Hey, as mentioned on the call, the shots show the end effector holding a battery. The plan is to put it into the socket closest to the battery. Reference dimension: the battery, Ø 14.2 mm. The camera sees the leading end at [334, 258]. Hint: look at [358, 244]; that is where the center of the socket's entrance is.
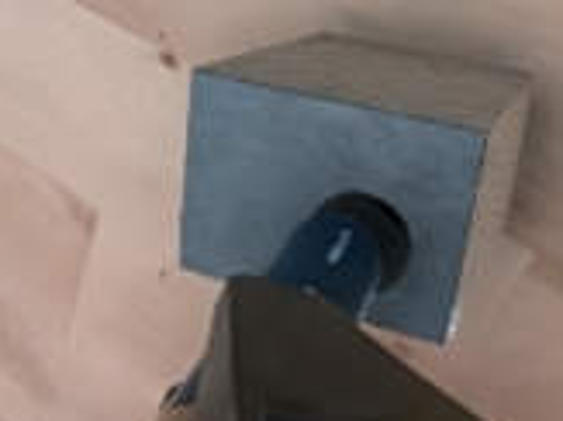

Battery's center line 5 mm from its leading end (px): [324, 274]
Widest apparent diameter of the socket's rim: 111 px
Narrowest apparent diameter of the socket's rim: 98 px
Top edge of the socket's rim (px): [358, 191]
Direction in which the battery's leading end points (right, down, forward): [0.23, -0.30, 0.93]
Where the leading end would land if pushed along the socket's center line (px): [342, 249]
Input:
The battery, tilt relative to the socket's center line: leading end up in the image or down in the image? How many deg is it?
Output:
Up, 4°
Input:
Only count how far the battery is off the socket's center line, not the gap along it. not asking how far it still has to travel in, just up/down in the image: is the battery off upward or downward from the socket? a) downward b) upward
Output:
a
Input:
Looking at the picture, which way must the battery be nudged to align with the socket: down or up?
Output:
Up
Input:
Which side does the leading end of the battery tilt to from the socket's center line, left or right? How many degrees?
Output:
Left, 6°
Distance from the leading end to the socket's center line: 2.6 mm
